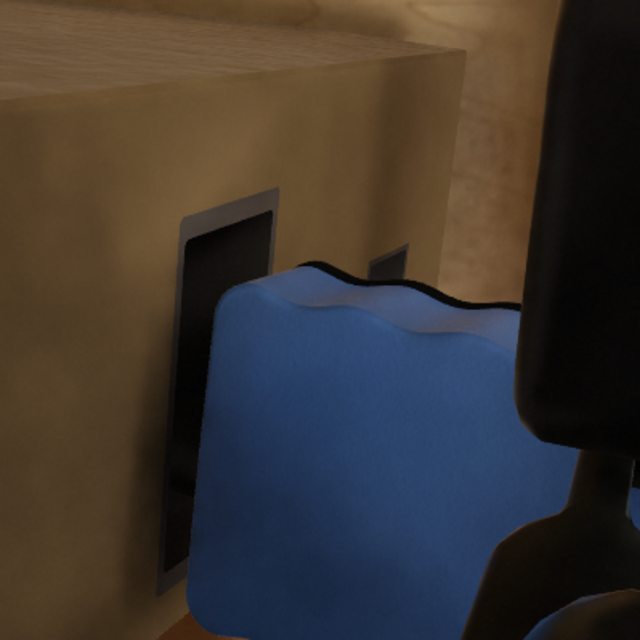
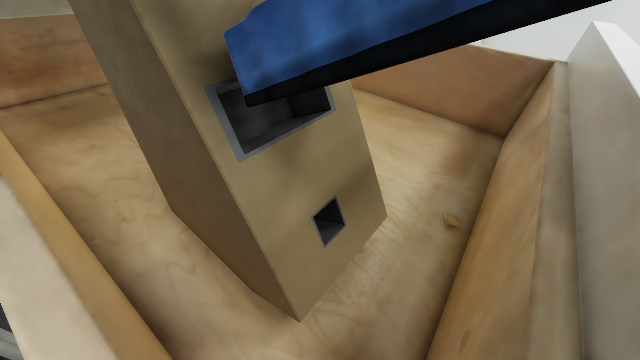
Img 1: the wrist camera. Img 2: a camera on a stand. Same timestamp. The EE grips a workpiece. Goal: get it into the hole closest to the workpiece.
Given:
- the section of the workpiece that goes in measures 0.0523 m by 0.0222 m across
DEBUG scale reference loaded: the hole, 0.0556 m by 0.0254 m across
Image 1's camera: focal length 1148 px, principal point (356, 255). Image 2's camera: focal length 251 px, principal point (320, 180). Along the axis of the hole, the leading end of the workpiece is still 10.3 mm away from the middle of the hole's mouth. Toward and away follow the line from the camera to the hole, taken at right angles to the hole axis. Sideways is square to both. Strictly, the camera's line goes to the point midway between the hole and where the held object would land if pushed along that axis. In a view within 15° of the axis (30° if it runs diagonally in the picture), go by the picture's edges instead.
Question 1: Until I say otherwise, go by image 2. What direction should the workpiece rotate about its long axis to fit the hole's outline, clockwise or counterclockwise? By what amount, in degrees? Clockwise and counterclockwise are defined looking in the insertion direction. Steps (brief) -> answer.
Across its leading end, its midline runs from (278, 33) to (295, 94)
Matched to the hole, that would run from (276, 34) to (297, 94)
So it's rolled about 5° clockwise
Final answer: 5° counterclockwise

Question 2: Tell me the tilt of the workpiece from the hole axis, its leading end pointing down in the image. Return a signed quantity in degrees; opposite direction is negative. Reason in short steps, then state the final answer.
Leading end at (287, 65)
50 mm back along its center line: (413, 9)
If it were straight, that would be at (412, 5)
The difference has a component of 4.1 px down in the image
At about 4.61 px/mm, that's 4.1 / 4.61 = 0.9 mm
Its back end leans asin(0.9 / 50) = 1° that way, so its leading end points up in the image
Final answer: -1

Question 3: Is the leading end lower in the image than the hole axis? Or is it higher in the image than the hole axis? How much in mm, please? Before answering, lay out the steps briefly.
Leading end at (287, 65), hole at (283, 101)
Gap along the axis ≈ 10.3 mm
Pushed straight in, it lands at (272, 72)
Its miss has a component of 30.6 px up in the image
Scale that way ≈ 2.54 px/mm
Offset = 30.6 / 2.54 = 12.0 mm
Final answer: 12.0 mm higher
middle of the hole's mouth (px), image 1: (219, 389)
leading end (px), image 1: (234, 434)
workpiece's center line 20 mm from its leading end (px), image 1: (356, 469)
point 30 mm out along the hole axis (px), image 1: (388, 440)
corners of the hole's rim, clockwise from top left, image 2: (213, 88), (315, 58), (331, 109), (244, 154)
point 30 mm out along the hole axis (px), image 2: (335, 84)
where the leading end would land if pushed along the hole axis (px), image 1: (176, 416)

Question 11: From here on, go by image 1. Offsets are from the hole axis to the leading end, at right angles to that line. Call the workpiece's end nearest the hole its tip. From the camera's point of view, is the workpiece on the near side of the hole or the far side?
The near side.

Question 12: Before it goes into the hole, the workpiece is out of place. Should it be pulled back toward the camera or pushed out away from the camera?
Pushed out
